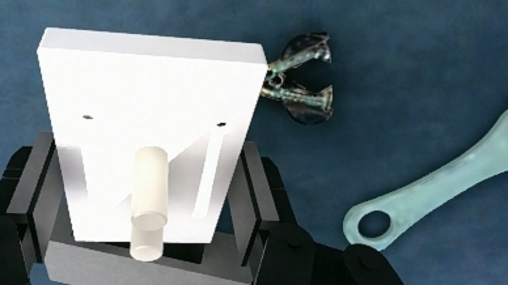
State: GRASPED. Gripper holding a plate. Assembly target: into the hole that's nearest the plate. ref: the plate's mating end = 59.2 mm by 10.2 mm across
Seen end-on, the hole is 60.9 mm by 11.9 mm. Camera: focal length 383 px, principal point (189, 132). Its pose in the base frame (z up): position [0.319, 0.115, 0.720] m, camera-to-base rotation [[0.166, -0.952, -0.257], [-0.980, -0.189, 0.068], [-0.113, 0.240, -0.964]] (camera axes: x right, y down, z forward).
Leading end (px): (144, 232)
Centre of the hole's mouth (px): (138, 238)
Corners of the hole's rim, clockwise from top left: (80, 214), (206, 241), (202, 264), (69, 236)
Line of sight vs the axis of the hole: 32.6°
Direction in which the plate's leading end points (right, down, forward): [-0.12, 0.69, 0.72]
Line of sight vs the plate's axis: 28.8°
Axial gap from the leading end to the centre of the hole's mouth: 5.6 mm
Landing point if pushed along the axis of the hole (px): (144, 238)
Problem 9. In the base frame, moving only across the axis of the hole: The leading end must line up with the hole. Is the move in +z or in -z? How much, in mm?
0.5 mm +z
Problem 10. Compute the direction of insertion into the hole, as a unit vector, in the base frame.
[-0.89, 0.00, -0.45]
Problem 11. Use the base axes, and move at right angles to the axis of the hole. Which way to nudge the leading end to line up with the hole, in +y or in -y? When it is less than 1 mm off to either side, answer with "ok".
+y
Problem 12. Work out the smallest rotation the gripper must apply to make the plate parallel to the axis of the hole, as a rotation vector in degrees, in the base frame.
[-1, 4, 2]
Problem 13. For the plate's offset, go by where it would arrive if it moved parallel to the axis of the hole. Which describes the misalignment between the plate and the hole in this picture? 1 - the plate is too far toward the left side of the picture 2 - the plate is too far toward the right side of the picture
2
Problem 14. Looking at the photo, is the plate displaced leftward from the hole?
No
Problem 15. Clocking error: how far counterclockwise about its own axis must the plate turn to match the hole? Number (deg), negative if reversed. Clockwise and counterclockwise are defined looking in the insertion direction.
-13.2
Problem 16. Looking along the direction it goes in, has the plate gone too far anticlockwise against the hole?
Yes
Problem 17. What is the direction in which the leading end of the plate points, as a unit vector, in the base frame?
[-0.86, 0.04, -0.51]
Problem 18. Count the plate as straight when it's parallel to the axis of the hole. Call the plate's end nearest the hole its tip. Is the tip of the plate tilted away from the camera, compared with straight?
Yes
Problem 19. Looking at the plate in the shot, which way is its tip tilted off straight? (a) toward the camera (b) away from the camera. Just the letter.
b
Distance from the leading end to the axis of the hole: 2.4 mm
